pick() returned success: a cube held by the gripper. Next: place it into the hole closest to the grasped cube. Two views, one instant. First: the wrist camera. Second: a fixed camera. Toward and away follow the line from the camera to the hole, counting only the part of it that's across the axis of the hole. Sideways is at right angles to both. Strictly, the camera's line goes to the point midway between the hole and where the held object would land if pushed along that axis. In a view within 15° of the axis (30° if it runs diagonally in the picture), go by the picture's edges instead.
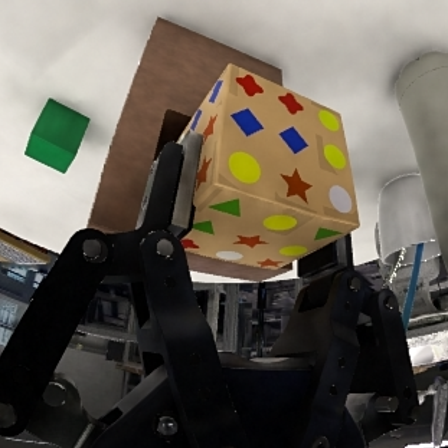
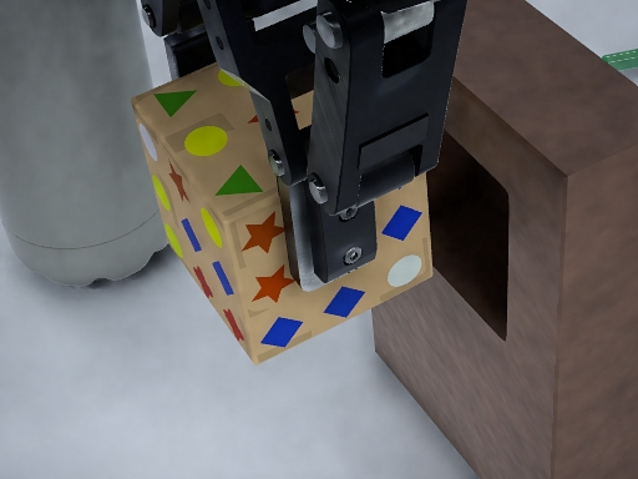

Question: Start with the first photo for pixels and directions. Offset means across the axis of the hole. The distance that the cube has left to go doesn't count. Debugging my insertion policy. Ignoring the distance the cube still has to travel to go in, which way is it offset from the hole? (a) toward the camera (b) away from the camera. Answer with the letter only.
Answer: a

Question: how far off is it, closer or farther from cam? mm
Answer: closer, 24.9 mm

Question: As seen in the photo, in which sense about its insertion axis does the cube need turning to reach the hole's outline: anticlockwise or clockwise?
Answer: anticlockwise

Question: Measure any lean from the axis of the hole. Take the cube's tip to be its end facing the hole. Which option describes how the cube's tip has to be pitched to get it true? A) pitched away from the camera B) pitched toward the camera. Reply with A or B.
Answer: A

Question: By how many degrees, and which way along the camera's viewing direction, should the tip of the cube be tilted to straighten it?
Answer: 2° away from the camera
